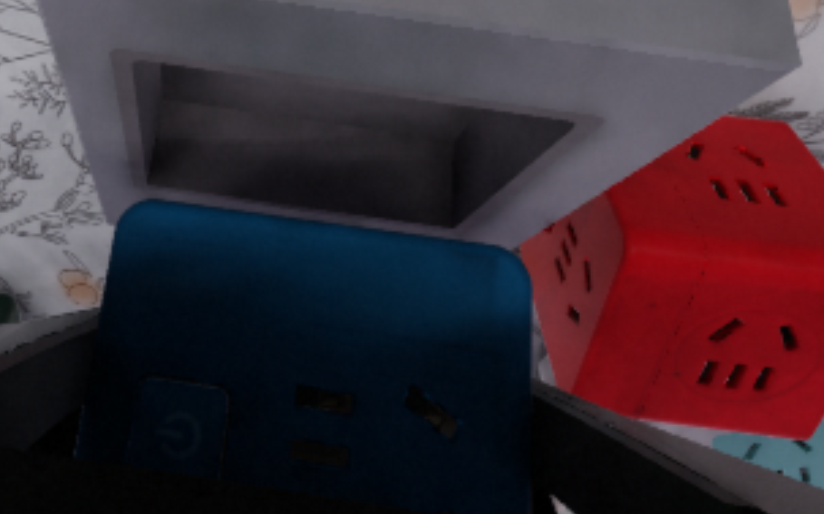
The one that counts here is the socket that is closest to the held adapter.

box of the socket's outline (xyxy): [130, 58, 580, 228]
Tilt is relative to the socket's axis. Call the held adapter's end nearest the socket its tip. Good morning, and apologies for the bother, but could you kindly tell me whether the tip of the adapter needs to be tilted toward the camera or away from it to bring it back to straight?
Away
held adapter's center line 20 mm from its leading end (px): [298, 363]
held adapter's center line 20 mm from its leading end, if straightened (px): [300, 362]
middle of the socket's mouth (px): [322, 159]
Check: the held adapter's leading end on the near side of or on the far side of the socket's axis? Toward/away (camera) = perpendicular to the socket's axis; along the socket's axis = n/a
far side
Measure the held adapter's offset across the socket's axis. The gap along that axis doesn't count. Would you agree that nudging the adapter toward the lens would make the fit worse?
No
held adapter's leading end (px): [310, 239]
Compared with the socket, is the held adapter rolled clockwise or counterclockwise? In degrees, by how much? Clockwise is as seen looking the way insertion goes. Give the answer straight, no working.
3° counterclockwise
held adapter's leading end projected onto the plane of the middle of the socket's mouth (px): [316, 170]
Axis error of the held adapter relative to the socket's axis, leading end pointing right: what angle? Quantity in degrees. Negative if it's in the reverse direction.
1
